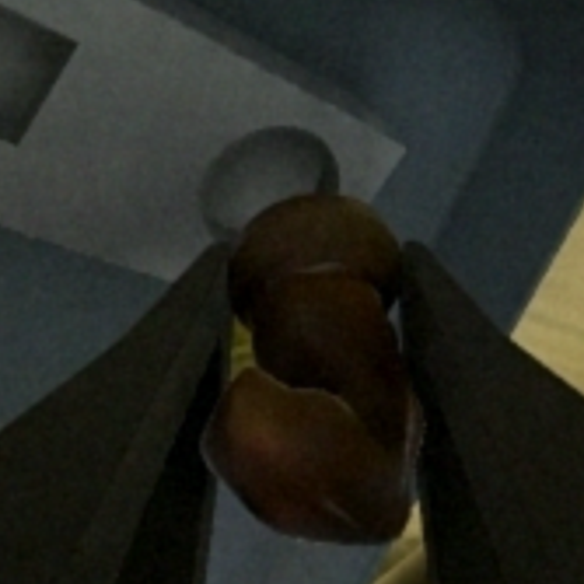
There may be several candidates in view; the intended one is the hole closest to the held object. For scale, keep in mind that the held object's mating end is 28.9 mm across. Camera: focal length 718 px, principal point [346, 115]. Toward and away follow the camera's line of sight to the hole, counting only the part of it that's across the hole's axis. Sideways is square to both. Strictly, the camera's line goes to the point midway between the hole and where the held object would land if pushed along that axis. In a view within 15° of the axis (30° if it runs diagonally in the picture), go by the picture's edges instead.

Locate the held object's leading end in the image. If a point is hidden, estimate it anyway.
[312, 258]

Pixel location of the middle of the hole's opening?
[271, 192]

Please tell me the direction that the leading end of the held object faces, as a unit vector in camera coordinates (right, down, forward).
[-0.16, -0.50, 0.85]

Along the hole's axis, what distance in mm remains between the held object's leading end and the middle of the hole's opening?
33.9 mm

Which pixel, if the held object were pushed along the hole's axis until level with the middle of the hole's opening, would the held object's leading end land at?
[257, 163]

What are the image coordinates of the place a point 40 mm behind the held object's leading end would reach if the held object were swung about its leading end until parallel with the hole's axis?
[423, 449]

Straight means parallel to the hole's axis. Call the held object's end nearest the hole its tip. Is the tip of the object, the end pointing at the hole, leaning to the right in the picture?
Yes

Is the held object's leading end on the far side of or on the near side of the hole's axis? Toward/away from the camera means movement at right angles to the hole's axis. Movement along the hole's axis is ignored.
Near side

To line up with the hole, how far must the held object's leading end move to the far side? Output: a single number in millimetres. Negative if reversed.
+8.1
